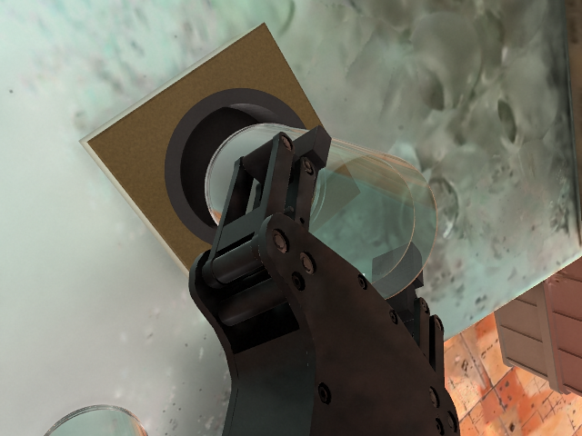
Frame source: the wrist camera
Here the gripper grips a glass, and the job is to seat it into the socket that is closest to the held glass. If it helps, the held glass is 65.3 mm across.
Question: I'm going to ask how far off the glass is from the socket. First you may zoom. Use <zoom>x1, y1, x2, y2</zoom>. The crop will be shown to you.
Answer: <zoom>160, 0, 510, 350</zoom>
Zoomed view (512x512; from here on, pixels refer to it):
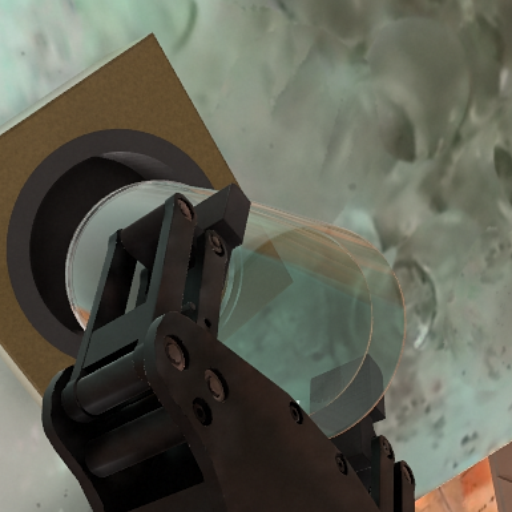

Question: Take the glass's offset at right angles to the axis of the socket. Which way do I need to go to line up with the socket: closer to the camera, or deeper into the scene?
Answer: Closer to the camera.

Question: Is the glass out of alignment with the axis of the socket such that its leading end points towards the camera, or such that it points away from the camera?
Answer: Away

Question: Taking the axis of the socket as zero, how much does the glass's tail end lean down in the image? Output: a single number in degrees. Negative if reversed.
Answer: 3.7

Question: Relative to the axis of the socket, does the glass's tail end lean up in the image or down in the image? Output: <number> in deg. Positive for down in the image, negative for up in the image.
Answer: 3.7
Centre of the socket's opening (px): (125, 250)
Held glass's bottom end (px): (152, 271)
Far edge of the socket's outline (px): (208, 266)
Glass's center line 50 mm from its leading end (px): (209, 295)
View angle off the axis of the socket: 22.1°
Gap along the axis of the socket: 11 mm
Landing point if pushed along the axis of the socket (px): (141, 269)
